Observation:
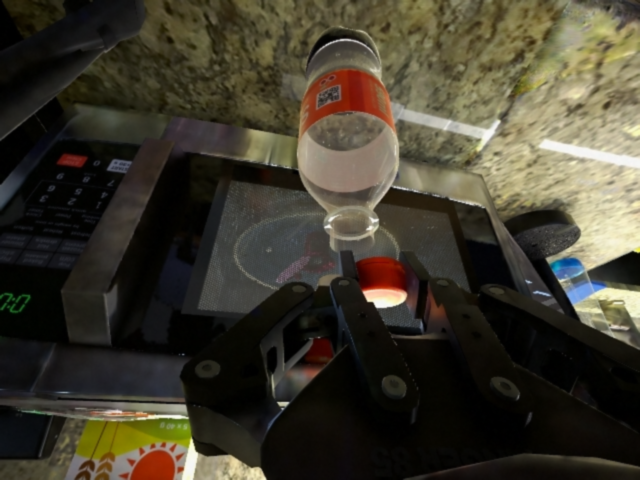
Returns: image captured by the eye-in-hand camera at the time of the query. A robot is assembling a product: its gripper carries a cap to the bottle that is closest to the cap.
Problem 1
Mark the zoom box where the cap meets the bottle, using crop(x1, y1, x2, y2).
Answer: crop(290, 180, 480, 370)
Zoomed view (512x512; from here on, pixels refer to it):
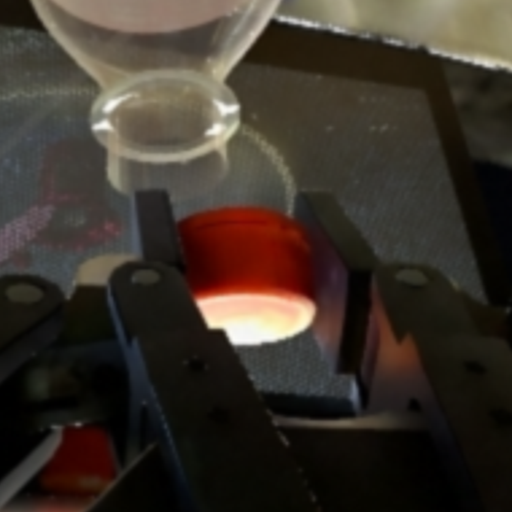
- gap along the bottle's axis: 28.1 mm
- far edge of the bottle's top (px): (169, 163)

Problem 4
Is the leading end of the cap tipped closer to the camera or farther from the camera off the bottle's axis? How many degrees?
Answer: 0 deg
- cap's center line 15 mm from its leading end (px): (239, 311)
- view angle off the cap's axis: 63 deg

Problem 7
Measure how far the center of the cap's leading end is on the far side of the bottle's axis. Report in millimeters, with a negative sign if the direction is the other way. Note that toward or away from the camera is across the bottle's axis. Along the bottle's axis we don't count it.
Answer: +5.0

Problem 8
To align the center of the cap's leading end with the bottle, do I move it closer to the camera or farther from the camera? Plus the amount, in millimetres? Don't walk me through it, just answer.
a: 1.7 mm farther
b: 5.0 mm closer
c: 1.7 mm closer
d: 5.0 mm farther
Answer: b
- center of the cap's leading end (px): (233, 242)
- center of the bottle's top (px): (164, 122)
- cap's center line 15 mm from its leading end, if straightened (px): (240, 311)
